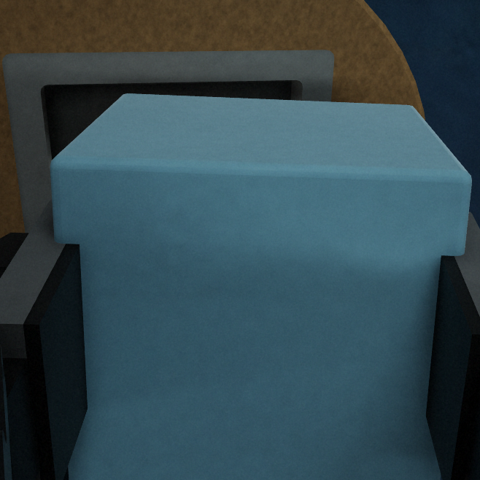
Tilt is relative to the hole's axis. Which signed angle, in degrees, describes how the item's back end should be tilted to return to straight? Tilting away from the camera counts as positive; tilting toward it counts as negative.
+16°
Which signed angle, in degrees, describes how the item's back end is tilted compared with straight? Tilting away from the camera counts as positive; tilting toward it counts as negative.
-16°
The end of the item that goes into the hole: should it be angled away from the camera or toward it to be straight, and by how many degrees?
Toward the camera, 16°
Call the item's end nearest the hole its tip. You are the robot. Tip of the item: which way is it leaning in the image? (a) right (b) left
a
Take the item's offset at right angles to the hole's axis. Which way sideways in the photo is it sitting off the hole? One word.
right
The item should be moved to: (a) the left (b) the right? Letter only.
a
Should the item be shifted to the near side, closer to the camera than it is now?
No
